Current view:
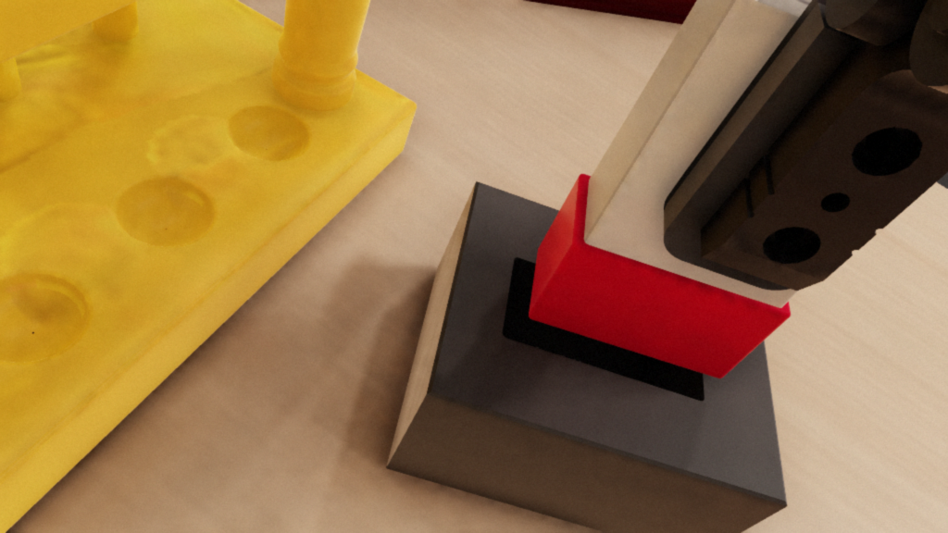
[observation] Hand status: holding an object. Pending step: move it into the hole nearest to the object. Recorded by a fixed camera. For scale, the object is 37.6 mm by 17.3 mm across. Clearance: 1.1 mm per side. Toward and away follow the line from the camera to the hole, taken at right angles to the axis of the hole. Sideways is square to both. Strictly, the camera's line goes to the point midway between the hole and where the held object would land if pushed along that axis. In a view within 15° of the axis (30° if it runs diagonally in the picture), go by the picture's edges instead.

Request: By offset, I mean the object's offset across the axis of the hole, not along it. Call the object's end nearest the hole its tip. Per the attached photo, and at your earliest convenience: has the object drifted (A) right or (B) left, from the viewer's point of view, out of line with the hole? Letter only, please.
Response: A

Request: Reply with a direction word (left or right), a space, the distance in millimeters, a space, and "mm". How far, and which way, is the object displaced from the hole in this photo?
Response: right 1.2 mm

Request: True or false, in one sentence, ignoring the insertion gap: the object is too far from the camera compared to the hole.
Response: True, it is too far from the camera.
